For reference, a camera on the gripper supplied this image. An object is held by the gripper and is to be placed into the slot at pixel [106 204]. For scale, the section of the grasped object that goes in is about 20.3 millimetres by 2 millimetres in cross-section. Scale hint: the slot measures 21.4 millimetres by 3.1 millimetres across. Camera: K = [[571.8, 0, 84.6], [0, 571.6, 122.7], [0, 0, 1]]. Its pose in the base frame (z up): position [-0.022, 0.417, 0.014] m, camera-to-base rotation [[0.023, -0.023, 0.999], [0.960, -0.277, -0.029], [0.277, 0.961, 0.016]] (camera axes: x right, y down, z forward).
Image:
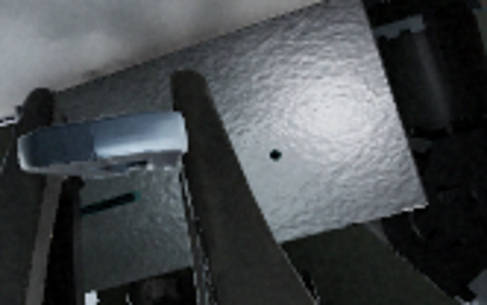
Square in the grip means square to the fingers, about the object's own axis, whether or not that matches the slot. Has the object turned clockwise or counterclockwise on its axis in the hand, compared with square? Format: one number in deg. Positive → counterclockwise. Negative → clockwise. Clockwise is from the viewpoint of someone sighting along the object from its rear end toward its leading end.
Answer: 3
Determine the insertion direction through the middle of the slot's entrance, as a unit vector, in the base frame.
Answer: [0.98, 0.18, 0.00]
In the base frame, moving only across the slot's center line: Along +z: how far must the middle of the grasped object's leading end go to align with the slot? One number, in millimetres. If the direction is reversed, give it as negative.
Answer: 12
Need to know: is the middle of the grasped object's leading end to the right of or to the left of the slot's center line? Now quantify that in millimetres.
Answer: Right, 16 mm
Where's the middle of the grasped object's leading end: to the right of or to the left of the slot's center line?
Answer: Right
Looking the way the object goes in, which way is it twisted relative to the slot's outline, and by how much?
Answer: Clockwise, 9°
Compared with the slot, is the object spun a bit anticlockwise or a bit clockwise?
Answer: clockwise
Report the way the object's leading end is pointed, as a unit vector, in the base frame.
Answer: [0.98, 0.09, 0.16]
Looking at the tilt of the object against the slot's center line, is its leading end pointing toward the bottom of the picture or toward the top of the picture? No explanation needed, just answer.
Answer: Down
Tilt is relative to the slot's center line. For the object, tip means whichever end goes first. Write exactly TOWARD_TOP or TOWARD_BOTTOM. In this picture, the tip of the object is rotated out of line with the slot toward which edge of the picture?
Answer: TOWARD_BOTTOM
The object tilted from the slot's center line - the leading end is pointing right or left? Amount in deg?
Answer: Left, 3 deg
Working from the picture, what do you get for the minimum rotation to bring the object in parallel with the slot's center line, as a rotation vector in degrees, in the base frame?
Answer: [-2, 9, 5]
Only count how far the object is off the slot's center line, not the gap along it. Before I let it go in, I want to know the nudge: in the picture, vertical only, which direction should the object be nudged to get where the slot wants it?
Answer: Down
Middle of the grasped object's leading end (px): [144, 166]
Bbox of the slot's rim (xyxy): [76, 192, 135, 217]
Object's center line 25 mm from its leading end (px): [139, 164]
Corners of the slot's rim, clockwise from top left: [76, 208], [133, 192], [135, 200], [79, 217]
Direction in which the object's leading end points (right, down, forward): [0.15, 0.10, 0.98]
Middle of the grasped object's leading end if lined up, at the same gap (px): [94, 219]
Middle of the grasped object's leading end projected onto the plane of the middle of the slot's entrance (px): [150, 157]
